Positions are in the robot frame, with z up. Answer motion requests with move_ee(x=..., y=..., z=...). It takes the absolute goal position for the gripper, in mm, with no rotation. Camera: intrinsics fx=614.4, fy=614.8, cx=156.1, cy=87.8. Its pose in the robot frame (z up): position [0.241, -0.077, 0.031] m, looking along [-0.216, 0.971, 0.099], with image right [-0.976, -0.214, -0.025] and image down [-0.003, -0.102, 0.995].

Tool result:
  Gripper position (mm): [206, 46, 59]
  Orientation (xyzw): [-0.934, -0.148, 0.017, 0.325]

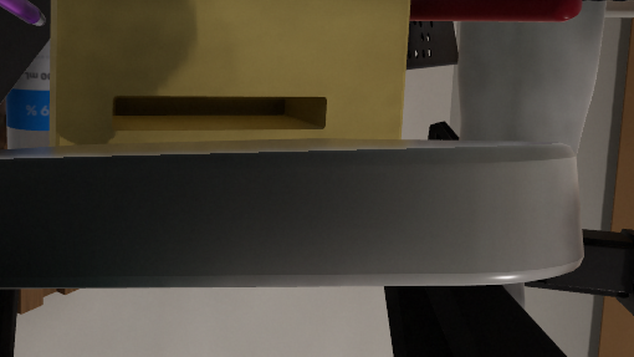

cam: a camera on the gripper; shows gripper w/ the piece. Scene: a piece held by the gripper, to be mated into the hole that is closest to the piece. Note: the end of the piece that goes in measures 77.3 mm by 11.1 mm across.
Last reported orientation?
[-0.934, -0.148, 0.017, 0.325]
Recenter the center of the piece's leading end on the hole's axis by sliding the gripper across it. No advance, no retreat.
move_ee(x=194, y=46, z=46)
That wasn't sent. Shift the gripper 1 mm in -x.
move_ee(x=205, y=46, z=59)
